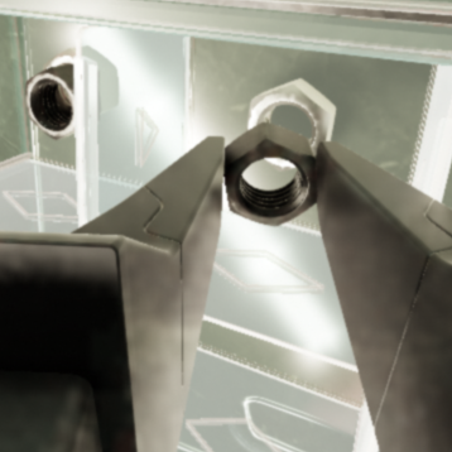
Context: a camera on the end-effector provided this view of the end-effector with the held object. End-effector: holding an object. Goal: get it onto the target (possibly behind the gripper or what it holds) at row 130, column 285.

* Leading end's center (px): (268, 162)
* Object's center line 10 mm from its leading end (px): (270, 184)
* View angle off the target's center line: 21°
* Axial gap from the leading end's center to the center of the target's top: 18 mm
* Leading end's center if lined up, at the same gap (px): (267, 149)
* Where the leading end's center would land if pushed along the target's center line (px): (285, 142)
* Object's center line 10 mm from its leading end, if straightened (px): (255, 177)
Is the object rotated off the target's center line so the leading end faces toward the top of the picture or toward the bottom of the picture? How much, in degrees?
9° up
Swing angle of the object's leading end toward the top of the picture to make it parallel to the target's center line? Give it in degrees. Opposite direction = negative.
-9
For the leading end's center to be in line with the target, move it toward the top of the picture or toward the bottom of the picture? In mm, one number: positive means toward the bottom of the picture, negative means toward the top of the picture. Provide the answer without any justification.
-4
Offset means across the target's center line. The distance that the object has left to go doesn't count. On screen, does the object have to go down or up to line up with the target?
Up
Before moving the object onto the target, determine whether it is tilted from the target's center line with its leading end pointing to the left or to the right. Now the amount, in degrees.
20° left
